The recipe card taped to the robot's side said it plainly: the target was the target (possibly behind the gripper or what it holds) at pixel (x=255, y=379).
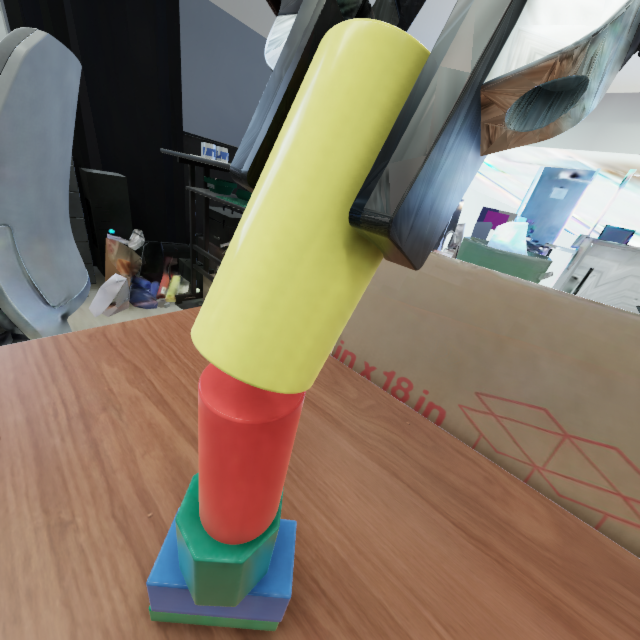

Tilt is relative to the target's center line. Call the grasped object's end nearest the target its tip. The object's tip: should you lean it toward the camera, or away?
away

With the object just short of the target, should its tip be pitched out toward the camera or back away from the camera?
Back away from the camera

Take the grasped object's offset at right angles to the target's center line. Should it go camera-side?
No.

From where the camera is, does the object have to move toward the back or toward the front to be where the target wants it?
back

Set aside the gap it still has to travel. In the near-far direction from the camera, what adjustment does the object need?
Move it farther from the camera.

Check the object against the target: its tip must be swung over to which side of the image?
Right
